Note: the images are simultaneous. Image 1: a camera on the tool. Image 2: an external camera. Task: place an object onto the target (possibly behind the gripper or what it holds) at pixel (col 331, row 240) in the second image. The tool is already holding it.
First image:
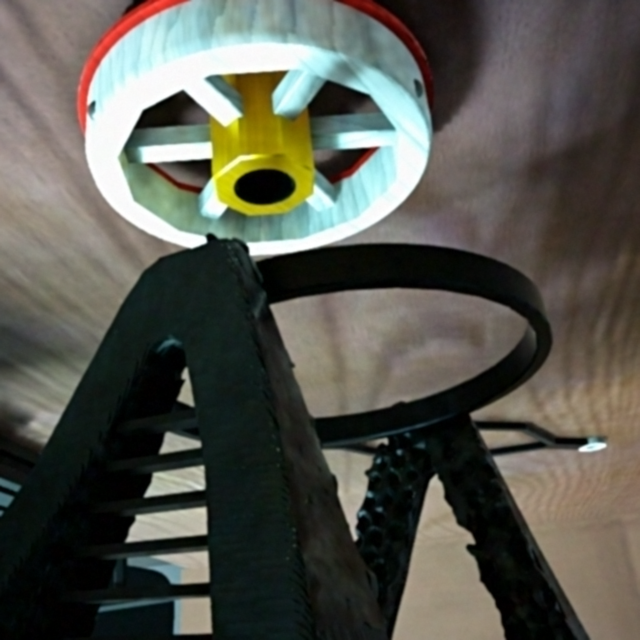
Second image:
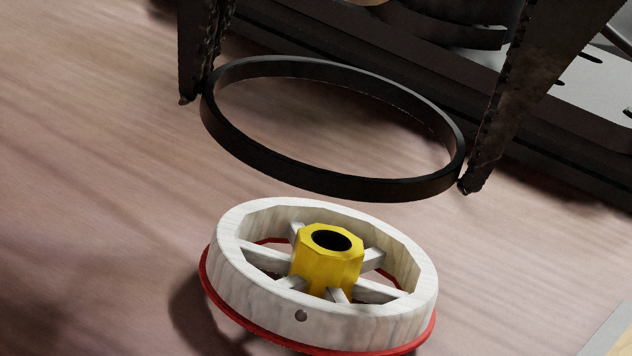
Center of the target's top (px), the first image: (264, 188)
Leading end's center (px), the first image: (337, 352)
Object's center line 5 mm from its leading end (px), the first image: (340, 379)
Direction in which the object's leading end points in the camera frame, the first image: [-0.11, -0.89, 0.44]
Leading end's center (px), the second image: (330, 134)
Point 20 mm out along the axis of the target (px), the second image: (348, 177)
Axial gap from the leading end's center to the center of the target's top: 34.3 mm
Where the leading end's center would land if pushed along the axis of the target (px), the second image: (301, 244)
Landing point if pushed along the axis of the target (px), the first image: (318, 190)
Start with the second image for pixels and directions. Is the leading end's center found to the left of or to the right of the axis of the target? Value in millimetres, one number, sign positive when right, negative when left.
-7.8
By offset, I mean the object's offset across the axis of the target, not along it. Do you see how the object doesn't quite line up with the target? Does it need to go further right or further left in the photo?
It needs to go further right.
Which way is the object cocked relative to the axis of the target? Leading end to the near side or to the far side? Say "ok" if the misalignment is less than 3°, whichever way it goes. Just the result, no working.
ok
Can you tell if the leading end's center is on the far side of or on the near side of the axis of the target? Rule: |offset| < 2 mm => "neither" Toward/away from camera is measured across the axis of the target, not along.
Near side
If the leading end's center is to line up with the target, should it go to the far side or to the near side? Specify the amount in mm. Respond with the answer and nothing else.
Far side, 7.4 mm
